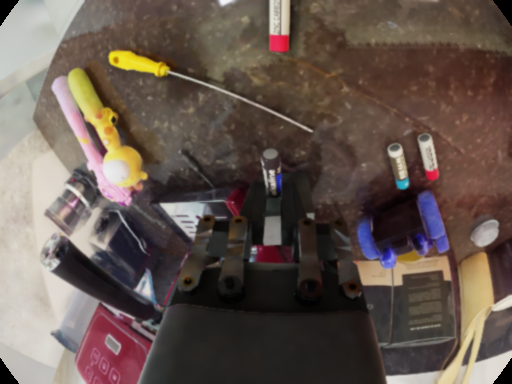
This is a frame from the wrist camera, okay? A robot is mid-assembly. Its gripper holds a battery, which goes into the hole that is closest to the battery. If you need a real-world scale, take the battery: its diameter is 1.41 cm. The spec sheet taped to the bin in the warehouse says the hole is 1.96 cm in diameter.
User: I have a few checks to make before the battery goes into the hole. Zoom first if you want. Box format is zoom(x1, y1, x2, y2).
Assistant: zoom(240, 120, 340, 220)
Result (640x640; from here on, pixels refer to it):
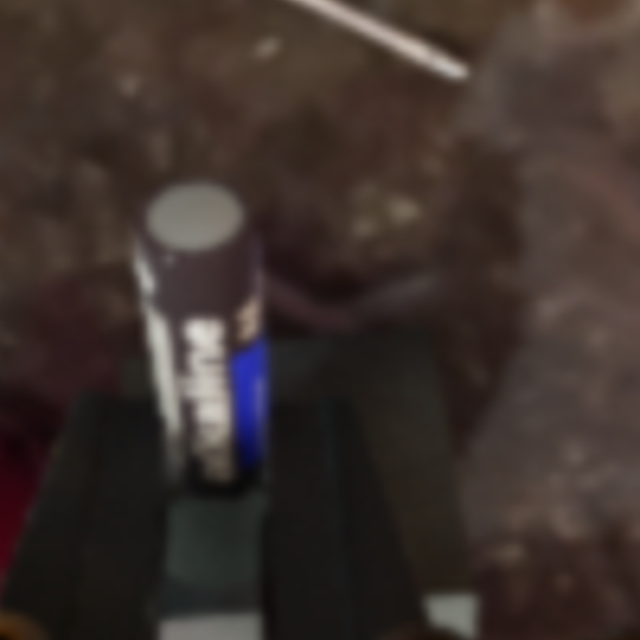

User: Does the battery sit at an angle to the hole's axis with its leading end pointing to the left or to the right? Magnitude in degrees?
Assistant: Left, 2.6°

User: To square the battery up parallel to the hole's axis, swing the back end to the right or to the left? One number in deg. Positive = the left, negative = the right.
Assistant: 2.6

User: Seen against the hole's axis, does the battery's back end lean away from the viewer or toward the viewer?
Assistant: Toward

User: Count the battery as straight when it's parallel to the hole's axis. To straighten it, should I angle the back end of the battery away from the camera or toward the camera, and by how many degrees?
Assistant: Away from the camera, 11.1 degrees

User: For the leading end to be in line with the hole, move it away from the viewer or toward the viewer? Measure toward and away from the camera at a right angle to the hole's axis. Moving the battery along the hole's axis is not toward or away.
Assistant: Toward

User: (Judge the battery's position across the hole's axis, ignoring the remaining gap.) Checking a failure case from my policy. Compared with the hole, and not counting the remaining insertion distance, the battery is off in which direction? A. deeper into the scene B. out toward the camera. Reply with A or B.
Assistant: A

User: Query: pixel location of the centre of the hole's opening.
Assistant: (220, 534)

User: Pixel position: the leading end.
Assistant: (221, 467)

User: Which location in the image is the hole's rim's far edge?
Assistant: (211, 487)

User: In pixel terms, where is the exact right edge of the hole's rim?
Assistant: (287, 521)

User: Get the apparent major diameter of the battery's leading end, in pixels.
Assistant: 96 px

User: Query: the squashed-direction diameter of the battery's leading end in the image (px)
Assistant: 79 px

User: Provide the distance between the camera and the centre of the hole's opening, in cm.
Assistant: 19.5 cm

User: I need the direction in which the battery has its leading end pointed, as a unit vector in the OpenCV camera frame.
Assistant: [0.13, 0.57, 0.81]

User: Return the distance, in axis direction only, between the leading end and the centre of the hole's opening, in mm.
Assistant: 10 mm

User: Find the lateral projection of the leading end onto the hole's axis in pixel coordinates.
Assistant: (210, 486)

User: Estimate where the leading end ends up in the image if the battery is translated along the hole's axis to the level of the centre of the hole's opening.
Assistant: (230, 516)

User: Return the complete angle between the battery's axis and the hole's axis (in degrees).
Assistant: 11.4°
